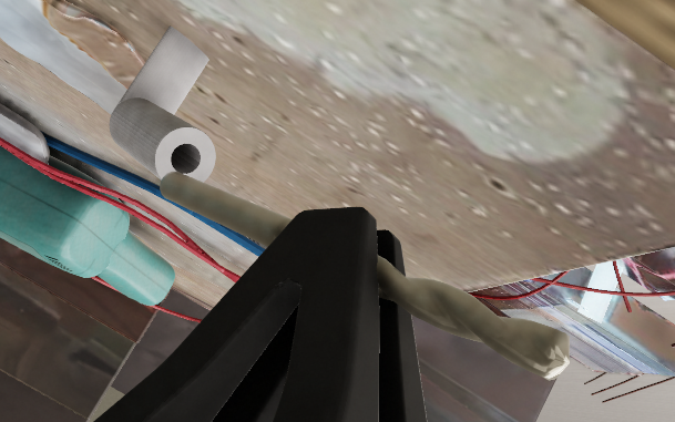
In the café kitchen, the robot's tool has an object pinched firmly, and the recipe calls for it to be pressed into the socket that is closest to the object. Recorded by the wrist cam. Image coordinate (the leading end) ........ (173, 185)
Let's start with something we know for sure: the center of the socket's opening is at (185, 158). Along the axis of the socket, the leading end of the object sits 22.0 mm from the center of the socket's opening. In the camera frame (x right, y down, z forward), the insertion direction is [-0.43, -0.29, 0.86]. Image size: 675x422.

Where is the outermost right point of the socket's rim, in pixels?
(200, 157)
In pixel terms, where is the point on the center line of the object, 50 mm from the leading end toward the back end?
(317, 250)
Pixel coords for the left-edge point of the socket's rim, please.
(170, 160)
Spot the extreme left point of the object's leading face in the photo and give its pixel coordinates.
(159, 188)
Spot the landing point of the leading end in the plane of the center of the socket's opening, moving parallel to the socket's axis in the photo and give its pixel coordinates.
(144, 162)
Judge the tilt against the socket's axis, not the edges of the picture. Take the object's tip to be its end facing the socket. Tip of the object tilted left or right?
Left
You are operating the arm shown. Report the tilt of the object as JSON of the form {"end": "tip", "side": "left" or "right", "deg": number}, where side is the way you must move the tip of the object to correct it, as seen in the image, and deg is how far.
{"end": "tip", "side": "right", "deg": 11}
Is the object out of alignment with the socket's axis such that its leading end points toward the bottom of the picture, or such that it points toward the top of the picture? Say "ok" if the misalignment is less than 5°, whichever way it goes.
ok
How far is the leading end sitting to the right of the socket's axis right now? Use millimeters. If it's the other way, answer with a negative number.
-10.0
